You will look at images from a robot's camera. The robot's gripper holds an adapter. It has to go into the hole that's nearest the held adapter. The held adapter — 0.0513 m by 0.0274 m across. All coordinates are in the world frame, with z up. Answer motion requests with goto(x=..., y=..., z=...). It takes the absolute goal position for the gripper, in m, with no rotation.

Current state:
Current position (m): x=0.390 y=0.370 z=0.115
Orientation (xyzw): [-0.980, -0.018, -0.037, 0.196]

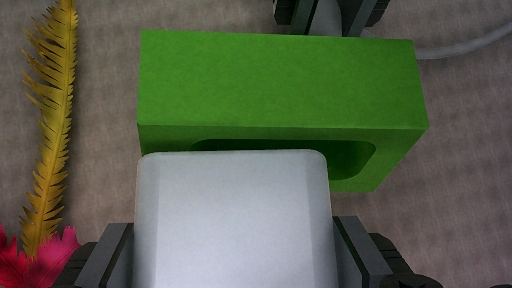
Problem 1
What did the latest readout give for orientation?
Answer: [-0.980, -0.018, -0.037, 0.196]
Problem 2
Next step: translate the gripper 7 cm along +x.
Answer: goto(x=0.460, y=0.370, z=0.115)
